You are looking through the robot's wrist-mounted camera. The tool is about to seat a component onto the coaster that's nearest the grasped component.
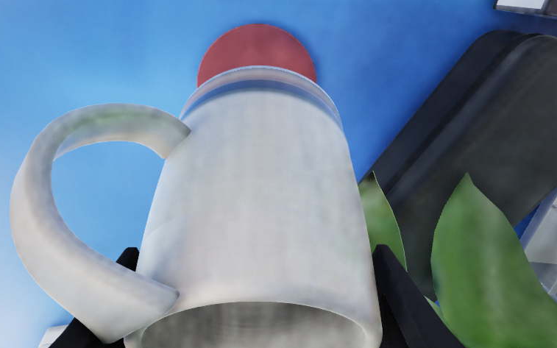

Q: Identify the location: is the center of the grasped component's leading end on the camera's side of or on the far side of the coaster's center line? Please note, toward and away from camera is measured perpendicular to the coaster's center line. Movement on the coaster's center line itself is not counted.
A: Camera's side

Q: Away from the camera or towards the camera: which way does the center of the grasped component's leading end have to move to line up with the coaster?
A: Away

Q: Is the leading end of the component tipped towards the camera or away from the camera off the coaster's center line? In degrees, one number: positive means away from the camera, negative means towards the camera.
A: -13

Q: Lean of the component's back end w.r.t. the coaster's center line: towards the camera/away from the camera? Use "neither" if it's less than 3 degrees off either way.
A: Away
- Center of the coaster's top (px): (257, 88)
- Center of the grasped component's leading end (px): (260, 141)
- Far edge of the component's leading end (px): (278, 197)
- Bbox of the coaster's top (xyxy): [197, 23, 317, 143]
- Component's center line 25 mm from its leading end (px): (260, 176)
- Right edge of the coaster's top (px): (316, 72)
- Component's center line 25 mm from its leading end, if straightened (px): (265, 164)
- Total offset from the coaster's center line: 7 mm
